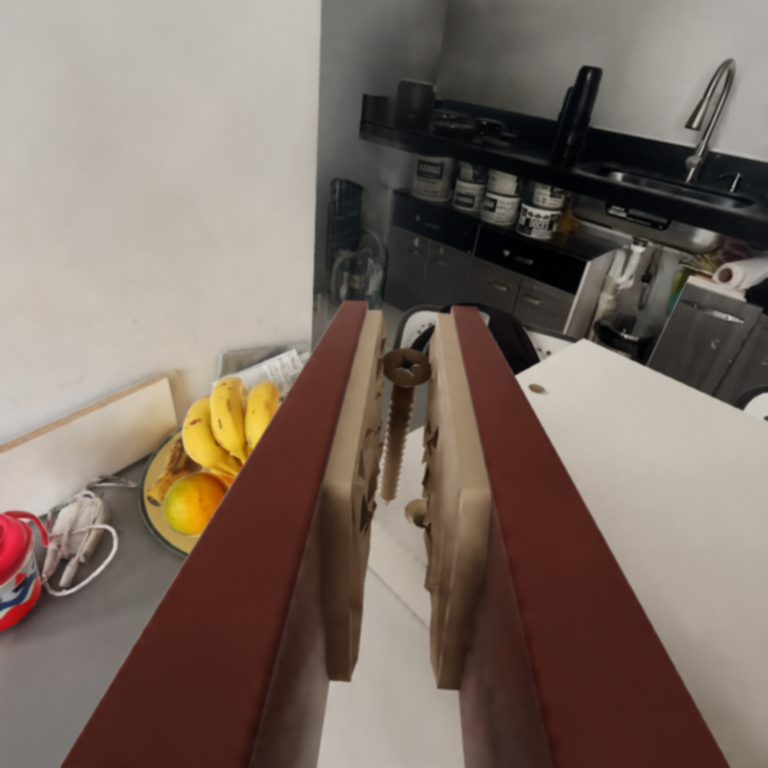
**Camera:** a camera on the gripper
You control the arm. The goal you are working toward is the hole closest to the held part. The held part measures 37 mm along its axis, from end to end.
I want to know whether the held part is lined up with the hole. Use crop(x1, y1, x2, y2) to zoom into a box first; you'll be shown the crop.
crop(270, 340, 530, 600)
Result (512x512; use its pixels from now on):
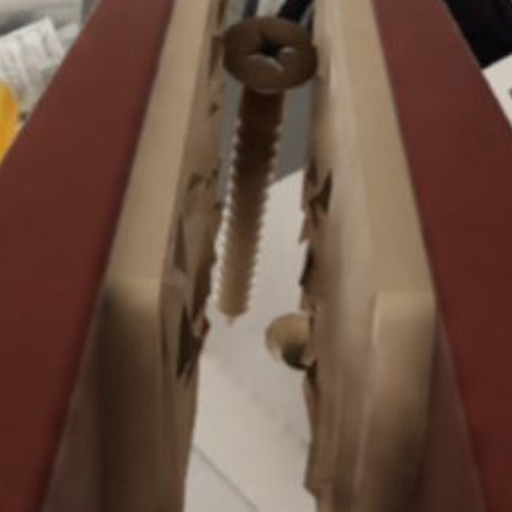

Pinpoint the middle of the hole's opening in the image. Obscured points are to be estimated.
(302, 341)

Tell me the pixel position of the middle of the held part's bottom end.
(228, 327)

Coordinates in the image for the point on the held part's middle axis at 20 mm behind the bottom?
(248, 197)

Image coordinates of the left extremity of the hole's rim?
(270, 335)

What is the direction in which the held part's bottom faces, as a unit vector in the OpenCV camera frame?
[-0.08, 0.71, 0.70]

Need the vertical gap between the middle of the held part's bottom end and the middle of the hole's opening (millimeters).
3.7

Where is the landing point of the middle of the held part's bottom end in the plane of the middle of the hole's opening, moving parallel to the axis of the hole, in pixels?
(224, 353)

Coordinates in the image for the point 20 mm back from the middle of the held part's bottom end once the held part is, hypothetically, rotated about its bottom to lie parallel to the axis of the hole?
(254, 165)

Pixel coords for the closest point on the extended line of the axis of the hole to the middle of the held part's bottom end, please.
(308, 316)

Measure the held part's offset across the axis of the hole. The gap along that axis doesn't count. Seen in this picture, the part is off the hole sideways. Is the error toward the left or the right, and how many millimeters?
Toward the left, 7.4 mm

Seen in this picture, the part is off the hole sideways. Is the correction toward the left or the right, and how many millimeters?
Toward the right, 7.4 mm

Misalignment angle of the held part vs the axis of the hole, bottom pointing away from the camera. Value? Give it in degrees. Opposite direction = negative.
11

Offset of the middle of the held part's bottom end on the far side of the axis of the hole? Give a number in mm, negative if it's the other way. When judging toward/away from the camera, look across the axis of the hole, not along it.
-3.6

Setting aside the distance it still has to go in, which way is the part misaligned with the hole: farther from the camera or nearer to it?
Nearer
